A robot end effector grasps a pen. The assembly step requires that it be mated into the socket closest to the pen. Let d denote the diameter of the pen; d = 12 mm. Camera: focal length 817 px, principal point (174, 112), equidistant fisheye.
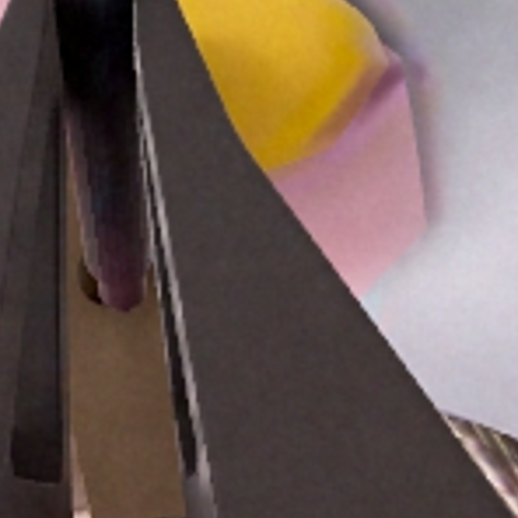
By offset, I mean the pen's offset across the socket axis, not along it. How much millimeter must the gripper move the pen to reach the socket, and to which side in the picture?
2.7 mm to the left
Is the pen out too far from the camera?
No
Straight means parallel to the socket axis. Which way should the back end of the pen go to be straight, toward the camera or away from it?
Toward the camera, by 13°.
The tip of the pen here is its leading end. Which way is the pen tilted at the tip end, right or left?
Right
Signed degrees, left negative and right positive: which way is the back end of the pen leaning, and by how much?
-4°
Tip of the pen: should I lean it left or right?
Left.
